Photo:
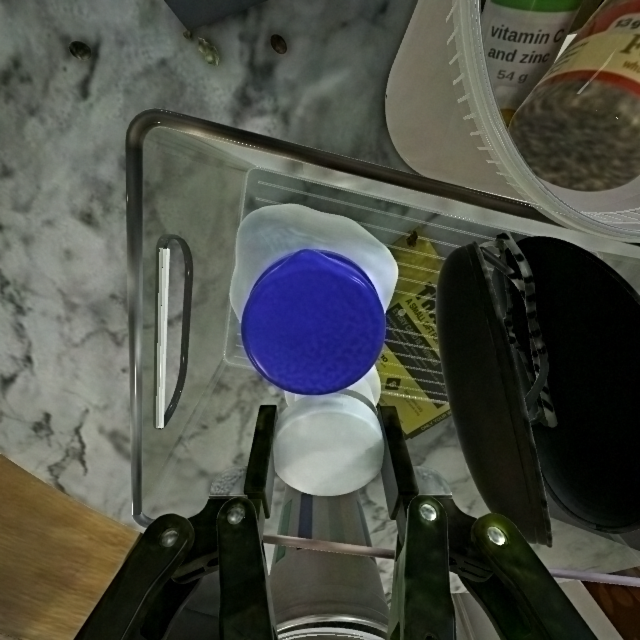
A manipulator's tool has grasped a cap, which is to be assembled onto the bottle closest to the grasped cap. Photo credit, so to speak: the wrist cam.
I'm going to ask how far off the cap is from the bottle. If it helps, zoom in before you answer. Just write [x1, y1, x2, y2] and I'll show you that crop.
[240, 340, 410, 510]
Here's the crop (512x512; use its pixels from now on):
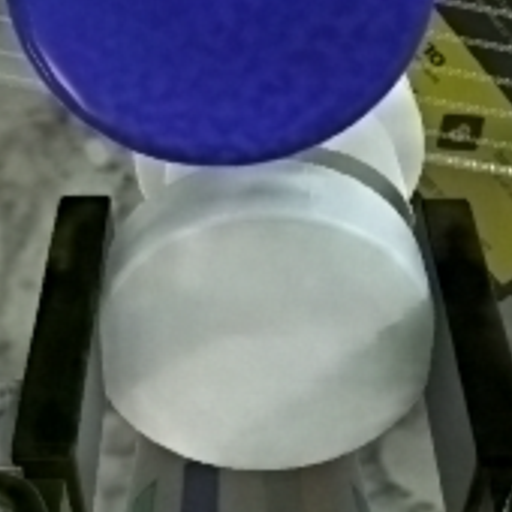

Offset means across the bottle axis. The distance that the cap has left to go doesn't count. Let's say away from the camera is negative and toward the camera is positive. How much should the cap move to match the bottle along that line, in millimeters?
-4 mm

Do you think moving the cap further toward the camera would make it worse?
Yes

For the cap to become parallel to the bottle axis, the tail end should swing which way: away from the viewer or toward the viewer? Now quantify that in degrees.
0°

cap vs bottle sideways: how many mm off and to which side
4 mm, left

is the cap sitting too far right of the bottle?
no
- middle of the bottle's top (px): (288, 252)
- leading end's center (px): (263, 290)
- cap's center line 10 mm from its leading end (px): (265, 344)
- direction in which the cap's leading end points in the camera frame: [-0.01, -0.40, 0.92]
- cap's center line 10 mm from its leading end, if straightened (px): (266, 345)
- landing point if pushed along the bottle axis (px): (259, 236)
